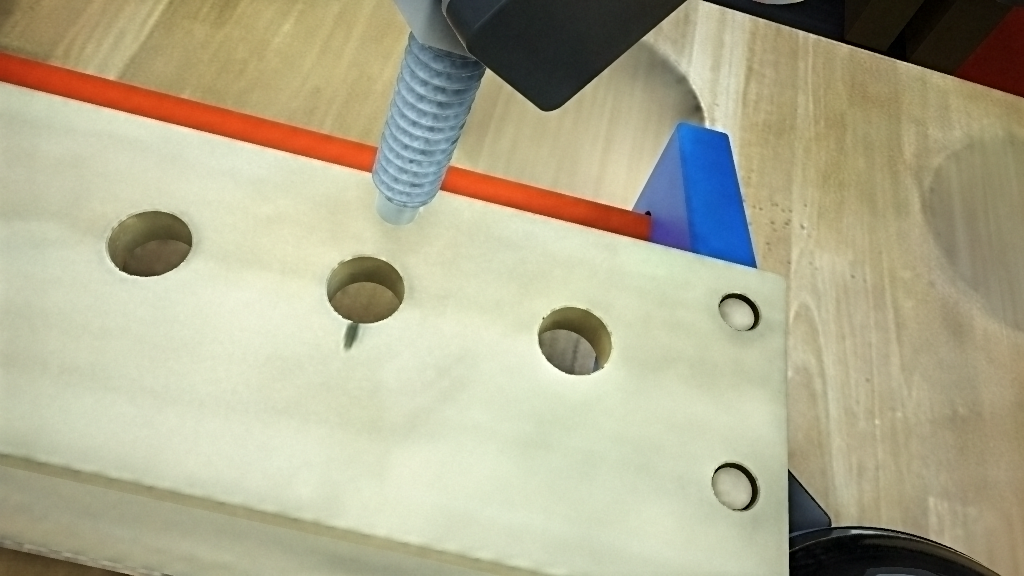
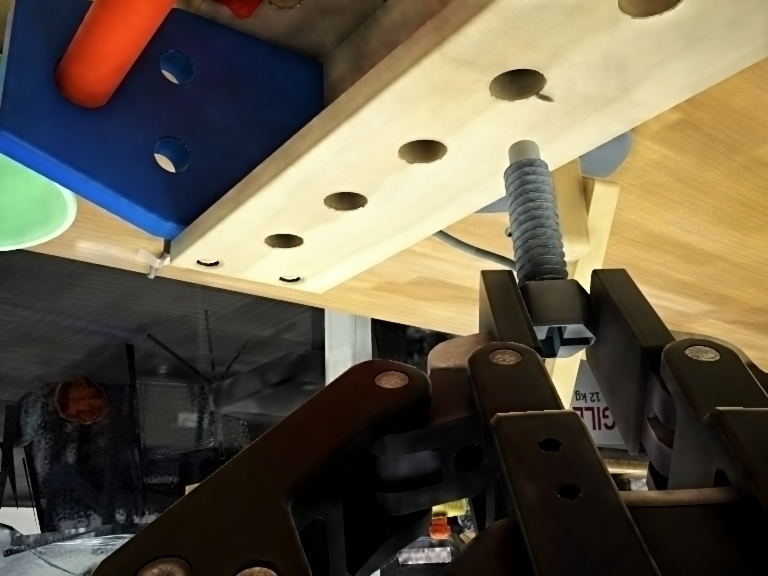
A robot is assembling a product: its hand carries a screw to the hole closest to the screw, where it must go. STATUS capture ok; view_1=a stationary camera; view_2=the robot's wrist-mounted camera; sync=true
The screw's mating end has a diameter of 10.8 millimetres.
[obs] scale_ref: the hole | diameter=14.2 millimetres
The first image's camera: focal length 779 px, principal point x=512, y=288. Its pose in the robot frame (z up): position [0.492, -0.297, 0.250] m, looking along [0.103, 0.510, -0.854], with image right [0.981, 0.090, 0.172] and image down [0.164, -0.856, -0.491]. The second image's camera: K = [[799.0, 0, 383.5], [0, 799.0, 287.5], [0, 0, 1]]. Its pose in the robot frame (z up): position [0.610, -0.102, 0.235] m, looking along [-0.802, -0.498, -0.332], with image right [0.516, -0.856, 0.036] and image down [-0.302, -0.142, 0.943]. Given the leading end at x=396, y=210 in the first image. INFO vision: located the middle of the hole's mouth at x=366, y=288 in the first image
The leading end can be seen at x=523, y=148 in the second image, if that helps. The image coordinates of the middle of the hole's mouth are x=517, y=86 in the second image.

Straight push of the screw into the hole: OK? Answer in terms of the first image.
Not yet. Swing the screw's back end 9 deg to the left and 4 deg toward the viewer, pivoting on its leading end. Shift the screw 4.5 mm to the left and 3.5 mm toward the viewer. Then push it straight in.
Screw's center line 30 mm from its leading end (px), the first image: x=440, y=75
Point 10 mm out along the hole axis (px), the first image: x=366, y=260
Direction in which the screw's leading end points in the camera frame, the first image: [-0.32, 0.54, 0.78]
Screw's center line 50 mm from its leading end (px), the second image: x=551, y=337
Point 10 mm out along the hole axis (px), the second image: x=521, y=120
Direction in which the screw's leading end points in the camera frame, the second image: [-0.03, -0.87, 0.49]
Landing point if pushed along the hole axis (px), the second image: x=515, y=73
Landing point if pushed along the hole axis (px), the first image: x=391, y=273
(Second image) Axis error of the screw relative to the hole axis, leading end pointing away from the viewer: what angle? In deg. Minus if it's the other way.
10
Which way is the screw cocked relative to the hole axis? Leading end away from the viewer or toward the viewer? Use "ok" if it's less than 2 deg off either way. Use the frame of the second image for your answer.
Away
